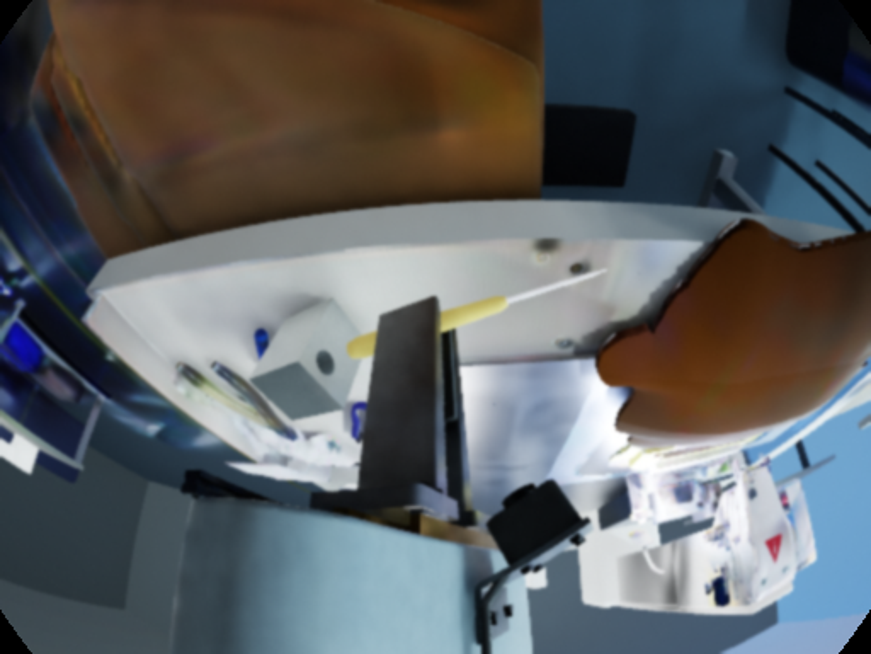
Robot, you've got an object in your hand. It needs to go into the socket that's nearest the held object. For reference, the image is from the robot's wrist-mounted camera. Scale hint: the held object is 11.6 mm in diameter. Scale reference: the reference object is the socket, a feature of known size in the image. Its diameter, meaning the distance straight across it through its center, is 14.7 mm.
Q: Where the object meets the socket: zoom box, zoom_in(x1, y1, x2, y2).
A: zoom_in(250, 260, 430, 440)
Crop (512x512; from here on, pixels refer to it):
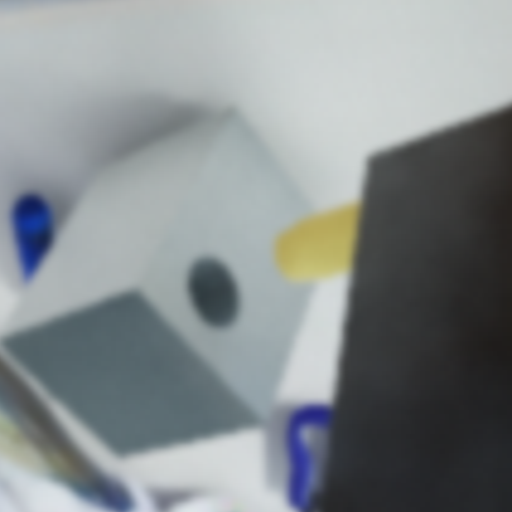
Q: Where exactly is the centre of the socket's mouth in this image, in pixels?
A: (214, 292)
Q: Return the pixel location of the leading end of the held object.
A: (280, 259)
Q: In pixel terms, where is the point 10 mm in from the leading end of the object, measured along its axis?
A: (325, 245)
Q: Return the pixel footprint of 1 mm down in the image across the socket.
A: 5.2
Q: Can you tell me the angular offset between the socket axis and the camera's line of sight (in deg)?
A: 49
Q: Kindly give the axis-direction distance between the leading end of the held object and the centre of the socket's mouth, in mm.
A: 20
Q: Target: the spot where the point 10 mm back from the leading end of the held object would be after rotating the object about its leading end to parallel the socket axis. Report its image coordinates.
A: (323, 244)
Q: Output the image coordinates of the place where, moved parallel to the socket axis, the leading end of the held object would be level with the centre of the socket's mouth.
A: (202, 286)
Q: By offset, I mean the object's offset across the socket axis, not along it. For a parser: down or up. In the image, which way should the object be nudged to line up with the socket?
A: down
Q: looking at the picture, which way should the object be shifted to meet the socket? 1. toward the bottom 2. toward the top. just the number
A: 1
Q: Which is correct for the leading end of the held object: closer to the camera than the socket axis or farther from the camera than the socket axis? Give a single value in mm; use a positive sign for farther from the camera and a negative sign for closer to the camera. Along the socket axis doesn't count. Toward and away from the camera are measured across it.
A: -3
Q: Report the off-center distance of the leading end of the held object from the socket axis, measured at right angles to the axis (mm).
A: 3
